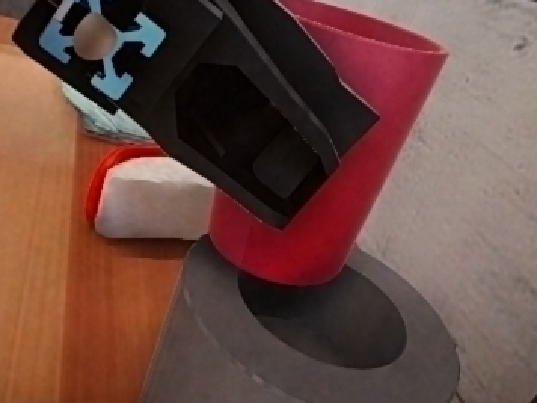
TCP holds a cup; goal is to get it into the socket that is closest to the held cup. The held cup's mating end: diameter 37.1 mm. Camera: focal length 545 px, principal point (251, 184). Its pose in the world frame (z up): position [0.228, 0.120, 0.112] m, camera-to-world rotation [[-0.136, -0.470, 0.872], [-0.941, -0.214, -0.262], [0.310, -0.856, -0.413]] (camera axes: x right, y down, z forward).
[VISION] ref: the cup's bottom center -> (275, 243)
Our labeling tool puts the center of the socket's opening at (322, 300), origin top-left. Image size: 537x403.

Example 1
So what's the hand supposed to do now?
Swing the cup's top 3 deg right, pivoting on its bottom. Shift the cup 15.5 mm right and 6.7 mm closer to the camera. Then slide it straight in.

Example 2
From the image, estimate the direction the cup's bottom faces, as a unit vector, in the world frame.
[-0.01, -0.05, -1.00]

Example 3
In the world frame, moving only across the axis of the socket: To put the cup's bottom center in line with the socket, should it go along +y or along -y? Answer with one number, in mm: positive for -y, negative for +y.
+11.1

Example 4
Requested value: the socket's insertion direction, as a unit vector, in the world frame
[0.00, 0.00, -1.00]

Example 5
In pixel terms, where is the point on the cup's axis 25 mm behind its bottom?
(305, 151)

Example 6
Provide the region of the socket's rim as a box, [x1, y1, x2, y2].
[237, 246, 406, 369]

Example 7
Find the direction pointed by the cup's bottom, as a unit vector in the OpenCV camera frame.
[-0.26, 0.87, 0.42]

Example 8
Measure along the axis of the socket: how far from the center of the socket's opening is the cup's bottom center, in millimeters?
4.6 mm

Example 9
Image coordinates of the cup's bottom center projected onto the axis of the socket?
(329, 284)

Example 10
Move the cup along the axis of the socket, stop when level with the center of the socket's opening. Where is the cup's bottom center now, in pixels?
(269, 259)
